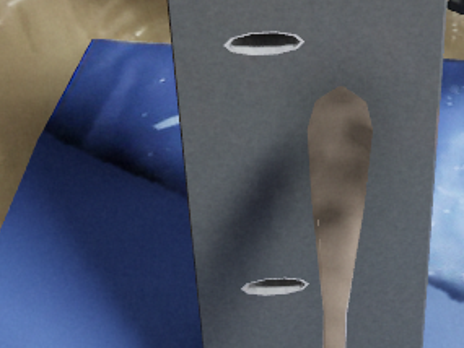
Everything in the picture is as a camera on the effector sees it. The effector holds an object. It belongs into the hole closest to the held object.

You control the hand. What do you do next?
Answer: Swing the object's rear end 7 deg right and 7 deg closer to the camera, pivoting on its leading end. Shift the object 1.07 cm left and 0.29 cm closer to the camera. Then slide it straight in.

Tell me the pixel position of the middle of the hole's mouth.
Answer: (264, 43)

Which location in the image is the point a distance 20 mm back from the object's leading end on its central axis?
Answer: (339, 184)

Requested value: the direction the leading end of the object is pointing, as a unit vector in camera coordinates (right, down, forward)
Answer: [0.00, -0.74, 0.68]

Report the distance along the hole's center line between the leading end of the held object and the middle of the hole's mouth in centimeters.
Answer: 1.06 cm

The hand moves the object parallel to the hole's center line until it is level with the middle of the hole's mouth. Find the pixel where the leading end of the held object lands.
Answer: (334, 49)
